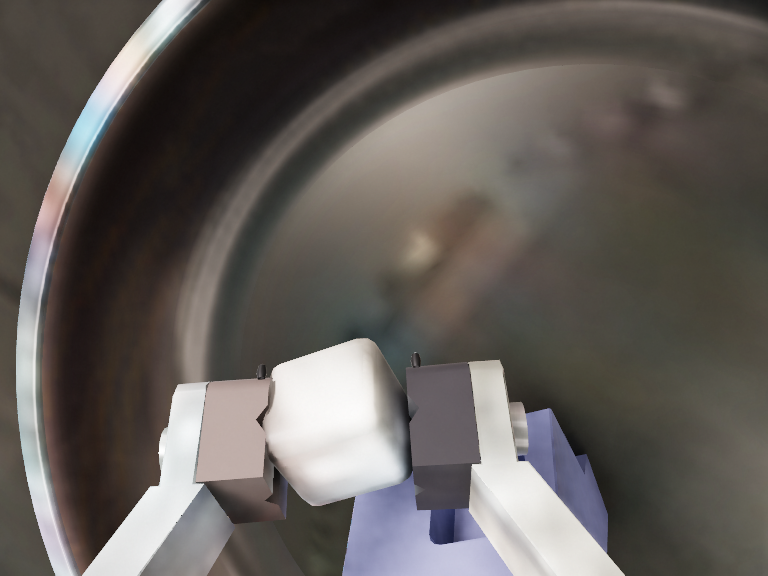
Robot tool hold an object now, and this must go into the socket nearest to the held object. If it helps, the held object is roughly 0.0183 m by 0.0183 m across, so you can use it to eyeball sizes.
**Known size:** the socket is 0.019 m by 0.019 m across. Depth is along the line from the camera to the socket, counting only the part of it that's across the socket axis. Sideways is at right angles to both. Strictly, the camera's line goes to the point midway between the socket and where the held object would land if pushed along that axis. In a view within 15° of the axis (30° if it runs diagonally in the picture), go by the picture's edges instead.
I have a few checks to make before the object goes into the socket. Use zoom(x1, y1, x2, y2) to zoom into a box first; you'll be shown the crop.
zoom(250, 246, 580, 576)
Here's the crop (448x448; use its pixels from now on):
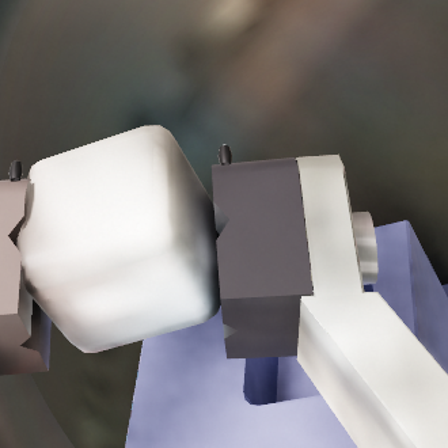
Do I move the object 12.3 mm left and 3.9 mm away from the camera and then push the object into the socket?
No. That move goes the wrong way. Swing the object's back end 5° away from the camera, pivoting on its leading end. Roll it 7° clockwise, as seen from its back end. Move the object 12.3 mm right and 3.9 mm away from the camera. Then push it straight in.
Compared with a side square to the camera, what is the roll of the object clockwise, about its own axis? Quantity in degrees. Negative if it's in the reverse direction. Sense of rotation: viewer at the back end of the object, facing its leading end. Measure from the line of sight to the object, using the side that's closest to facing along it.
27
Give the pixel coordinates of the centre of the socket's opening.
[308, 336]
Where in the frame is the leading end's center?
[155, 284]
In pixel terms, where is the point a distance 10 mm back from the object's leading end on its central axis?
[119, 233]
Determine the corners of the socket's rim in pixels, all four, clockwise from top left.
[250, 294], [372, 267], [377, 385], [241, 408]
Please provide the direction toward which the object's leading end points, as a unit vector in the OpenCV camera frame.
[0.39, 0.71, 0.58]
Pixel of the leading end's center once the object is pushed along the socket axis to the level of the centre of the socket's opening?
[249, 409]
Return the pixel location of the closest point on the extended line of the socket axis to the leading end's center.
[225, 207]
